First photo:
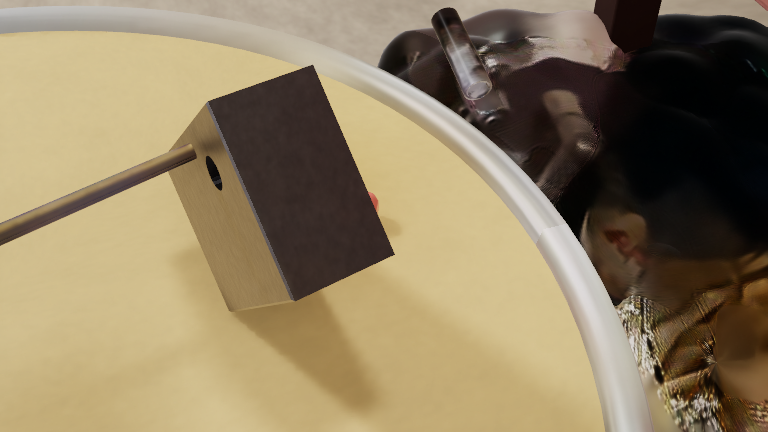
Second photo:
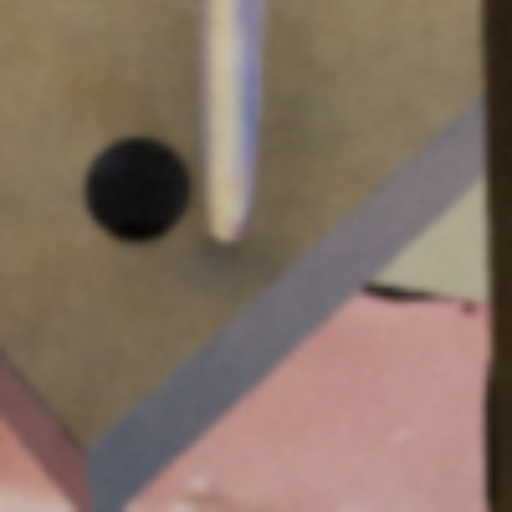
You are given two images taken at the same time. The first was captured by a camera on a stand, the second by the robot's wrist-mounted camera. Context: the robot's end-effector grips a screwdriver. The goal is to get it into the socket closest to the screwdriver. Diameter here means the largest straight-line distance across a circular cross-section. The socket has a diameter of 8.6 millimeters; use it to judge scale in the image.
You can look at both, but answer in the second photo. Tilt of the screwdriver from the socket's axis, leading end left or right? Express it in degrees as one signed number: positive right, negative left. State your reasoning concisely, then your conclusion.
Leading end at (228, 216)
30 mm back along its center line: (231, 48)
If it were straight, that would be at (234, 72)
The difference has a component of 3.5 px left
At about 14.32 px/mm, that's 3.5 / 14.32 = 0.2 mm
Its rear end leans asin(0.2 / 30) = 0° that way
So: 0

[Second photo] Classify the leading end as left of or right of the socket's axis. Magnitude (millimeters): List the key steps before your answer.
Leading end at (228, 216), socket at (137, 188)
Gap along the axis ≈ 1.5 mm
Pushed straight in, it lands at (228, 222)
Its miss has a component of 90.5 px right
Scale that way ≈ 12.37 px/mm
Offset = 90.5 / 12.37 = 7.3 mm
So: Right, 7.3 mm

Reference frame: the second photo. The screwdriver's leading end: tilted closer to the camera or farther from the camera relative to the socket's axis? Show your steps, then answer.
Leading end at (228, 216)
30 mm back along its center line: (231, 48)
If it were straight, that would be at (234, 72)
The difference has a component of 23.8 px farther from the camera
At about 13.49 px/mm, that's 23.8 / 13.49 = 1.8 mm
Its rear end leans asin(1.8 / 30) = 3° that way, so its leading end points closer to the camera
So: Closer

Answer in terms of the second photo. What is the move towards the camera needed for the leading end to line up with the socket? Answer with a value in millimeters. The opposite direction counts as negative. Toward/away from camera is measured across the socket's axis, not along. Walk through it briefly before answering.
The second photo: leading end at (228, 216), socket at (137, 188)
The first photo: leading end at (192, 150), socket at (214, 173)
Let g be the gap along the axis, d the offset away from the second photo's camera, and s the offset to the right in the second photo
s ≈ 7.3 mm
In the second photo it looks -2.6 mm out along the axis: 0.33 g + 0.94 d - 0.05 s = -2.6
In the first photo it looks 2.6 mm out along the axis: 0.97 g + 0.15 d + 0.21 s = 2.6
Solving: g = 1.6 mm, d = -2.9 mm
So: -2.9
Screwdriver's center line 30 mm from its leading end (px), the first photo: (69, 204)
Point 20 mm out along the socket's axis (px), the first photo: (131, 204)
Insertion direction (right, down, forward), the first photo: [0.83, -0.37, 0.41]
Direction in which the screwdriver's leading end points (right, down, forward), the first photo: [0.83, -0.42, 0.37]
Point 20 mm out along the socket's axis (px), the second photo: (133, 95)
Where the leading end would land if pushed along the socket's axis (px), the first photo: (198, 148)

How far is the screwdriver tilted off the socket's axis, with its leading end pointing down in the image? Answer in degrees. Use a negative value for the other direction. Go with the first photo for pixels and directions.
-3

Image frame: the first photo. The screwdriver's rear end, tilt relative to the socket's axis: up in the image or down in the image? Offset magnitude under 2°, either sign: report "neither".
Down
